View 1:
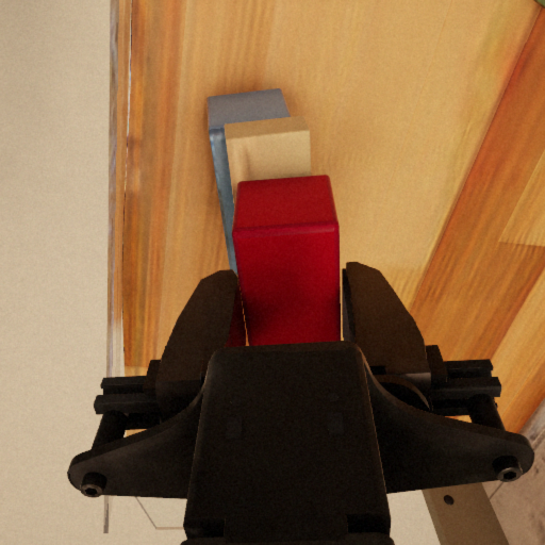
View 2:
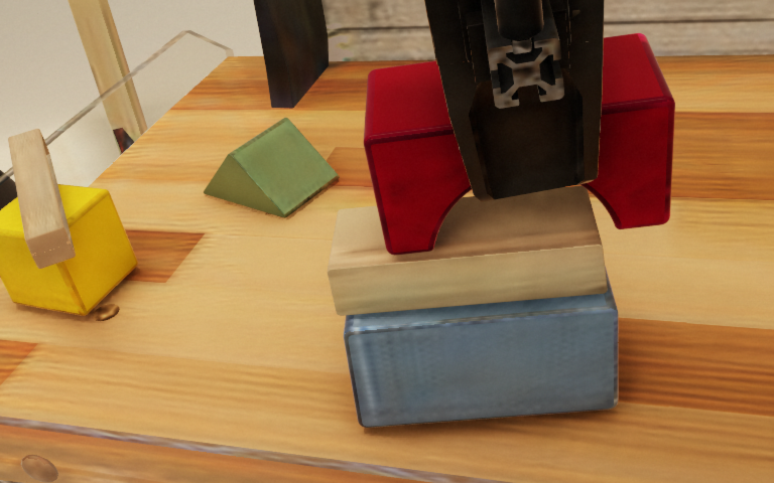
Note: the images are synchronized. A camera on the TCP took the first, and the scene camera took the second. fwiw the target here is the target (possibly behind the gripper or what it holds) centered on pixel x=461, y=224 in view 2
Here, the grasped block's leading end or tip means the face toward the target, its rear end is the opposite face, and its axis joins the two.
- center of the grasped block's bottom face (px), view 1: (289, 255)
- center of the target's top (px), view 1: (274, 219)
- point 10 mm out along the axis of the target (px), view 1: (277, 236)
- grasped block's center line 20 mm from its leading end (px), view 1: (291, 291)
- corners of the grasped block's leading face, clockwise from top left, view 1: (236, 179), (329, 172), (333, 318), (256, 323)
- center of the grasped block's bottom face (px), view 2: (520, 202)
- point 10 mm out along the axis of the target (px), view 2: (456, 186)
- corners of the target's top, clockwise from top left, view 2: (335, 207), (587, 182), (604, 244), (324, 270)
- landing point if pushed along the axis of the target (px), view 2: (520, 209)
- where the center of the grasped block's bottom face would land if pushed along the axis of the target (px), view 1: (288, 252)
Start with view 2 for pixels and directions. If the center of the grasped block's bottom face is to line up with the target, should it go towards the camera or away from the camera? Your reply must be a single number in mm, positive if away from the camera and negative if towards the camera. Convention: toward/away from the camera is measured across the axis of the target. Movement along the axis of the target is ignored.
-4.0
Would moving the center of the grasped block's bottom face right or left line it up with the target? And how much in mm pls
13.7 mm left
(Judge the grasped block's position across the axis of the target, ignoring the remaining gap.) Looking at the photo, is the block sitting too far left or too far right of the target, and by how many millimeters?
Too far right, 13.7 mm
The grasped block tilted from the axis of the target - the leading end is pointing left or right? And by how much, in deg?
1° right
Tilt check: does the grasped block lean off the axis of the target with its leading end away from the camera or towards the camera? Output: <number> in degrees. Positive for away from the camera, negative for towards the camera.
6
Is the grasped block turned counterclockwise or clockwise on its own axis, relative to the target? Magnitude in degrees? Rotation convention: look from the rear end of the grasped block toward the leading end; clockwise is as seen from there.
1° counterclockwise
